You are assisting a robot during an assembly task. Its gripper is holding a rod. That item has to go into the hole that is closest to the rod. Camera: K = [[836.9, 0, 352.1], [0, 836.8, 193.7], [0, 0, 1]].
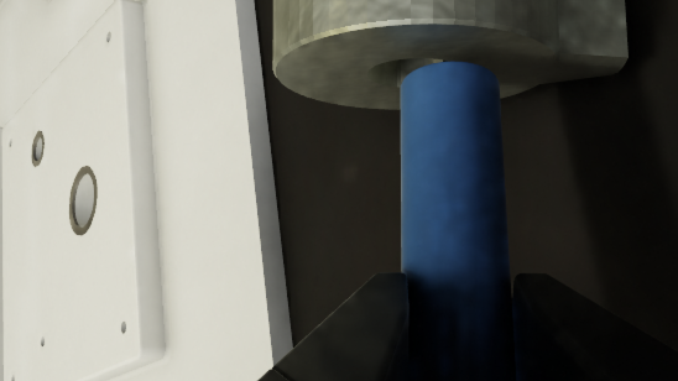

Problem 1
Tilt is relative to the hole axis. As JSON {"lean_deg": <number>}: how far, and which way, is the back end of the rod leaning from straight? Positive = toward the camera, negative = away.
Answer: {"lean_deg": 13.0}
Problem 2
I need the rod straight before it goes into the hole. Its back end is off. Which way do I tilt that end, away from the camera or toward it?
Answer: Away from the camera.
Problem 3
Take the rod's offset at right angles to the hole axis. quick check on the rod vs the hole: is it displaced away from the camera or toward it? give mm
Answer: toward the camera, 7.4 mm
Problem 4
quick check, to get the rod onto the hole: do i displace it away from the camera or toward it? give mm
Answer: away from the camera, 7.4 mm
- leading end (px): [449, 80]
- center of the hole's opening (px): [415, 73]
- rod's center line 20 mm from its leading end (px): [453, 206]
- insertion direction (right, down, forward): [-0.01, -0.99, 0.16]
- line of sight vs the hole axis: 72.8°
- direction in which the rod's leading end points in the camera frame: [0.01, -0.93, 0.37]
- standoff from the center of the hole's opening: 3.5 mm
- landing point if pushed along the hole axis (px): [448, 57]
